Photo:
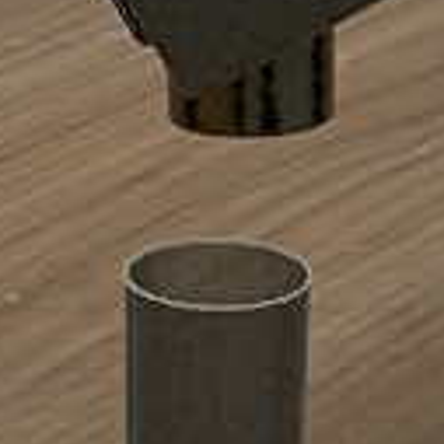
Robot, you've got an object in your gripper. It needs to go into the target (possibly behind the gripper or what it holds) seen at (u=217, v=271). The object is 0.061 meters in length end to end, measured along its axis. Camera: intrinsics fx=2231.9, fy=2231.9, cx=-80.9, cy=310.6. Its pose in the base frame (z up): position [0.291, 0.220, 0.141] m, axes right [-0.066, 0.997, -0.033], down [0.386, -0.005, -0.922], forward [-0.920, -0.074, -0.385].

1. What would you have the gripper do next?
Tilt the object's back end 3° to the near side, pivoting on its leading end. Move the object 0.003 m left and 0.003 m to the far side. Then guide it straight in.
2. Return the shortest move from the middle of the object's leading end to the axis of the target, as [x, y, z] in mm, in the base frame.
[-3.2, -2.7, 0.0]
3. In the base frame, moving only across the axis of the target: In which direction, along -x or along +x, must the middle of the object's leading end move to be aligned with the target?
-x
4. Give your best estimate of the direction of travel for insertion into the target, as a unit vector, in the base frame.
[0.00, 0.00, -1.00]
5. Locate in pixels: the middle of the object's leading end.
(250, 118)
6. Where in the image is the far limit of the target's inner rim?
(218, 239)
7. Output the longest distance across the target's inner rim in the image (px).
178
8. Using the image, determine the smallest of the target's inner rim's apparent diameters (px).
65
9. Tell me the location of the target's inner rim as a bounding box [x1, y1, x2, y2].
[128, 240, 306, 305]
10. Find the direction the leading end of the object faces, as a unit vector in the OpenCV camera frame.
[0.06, 0.94, 0.34]
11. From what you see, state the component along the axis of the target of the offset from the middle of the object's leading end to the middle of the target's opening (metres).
0.017
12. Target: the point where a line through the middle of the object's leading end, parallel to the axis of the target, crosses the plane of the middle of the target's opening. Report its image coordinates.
(246, 283)
